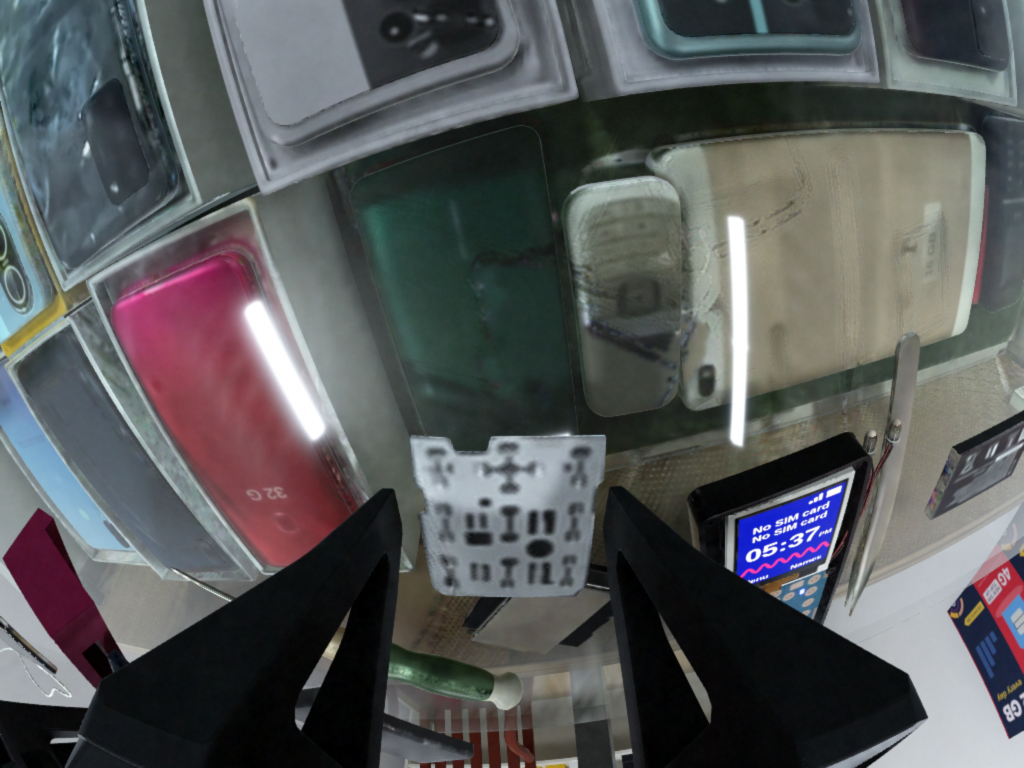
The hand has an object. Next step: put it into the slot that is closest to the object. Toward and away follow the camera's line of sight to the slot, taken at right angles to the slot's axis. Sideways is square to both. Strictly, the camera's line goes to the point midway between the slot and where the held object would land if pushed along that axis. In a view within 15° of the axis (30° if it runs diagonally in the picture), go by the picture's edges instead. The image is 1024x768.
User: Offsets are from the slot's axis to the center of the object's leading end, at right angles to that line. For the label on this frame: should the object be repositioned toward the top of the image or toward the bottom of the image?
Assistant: Bottom

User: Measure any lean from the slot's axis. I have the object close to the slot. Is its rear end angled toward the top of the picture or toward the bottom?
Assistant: Top

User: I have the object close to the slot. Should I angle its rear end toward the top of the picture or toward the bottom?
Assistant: Bottom

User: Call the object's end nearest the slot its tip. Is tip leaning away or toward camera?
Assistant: toward

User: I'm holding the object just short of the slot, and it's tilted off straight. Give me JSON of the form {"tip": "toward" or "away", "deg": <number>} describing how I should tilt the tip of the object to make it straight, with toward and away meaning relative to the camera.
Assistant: {"tip": "away", "deg": 2}

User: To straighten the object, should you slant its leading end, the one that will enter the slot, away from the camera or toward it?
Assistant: away
